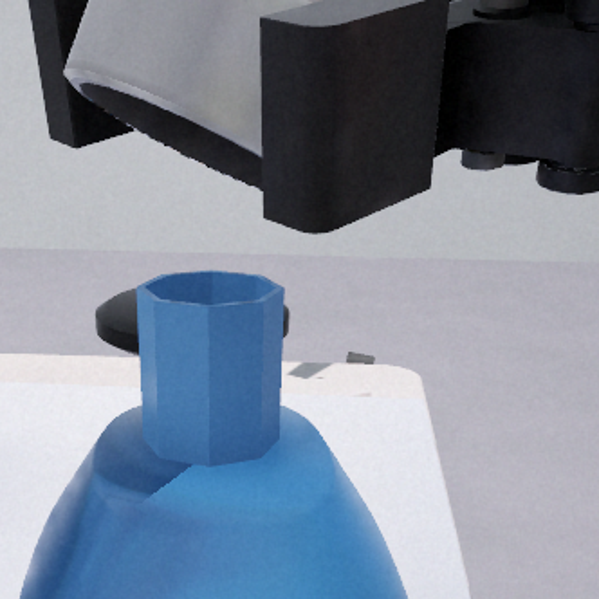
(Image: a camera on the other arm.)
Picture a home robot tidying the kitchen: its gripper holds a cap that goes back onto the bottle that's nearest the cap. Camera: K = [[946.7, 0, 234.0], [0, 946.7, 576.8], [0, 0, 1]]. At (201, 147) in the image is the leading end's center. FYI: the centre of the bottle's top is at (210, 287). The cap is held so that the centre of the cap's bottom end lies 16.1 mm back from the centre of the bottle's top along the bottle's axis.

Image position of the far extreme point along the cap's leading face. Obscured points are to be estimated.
(190, 160)

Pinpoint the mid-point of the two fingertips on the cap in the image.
(183, 81)

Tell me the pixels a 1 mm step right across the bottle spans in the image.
8.1

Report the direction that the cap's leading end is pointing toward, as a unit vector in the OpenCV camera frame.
[-0.40, 0.88, 0.25]

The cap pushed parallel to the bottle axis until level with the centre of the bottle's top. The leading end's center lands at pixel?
(203, 290)

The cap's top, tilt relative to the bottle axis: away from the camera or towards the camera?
away

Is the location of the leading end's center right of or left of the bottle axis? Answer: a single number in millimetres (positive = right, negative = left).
-0.8

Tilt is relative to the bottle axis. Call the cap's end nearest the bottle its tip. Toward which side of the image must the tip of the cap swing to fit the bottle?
Right

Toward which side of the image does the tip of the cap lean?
Left

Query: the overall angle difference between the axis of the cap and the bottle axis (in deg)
28 degrees
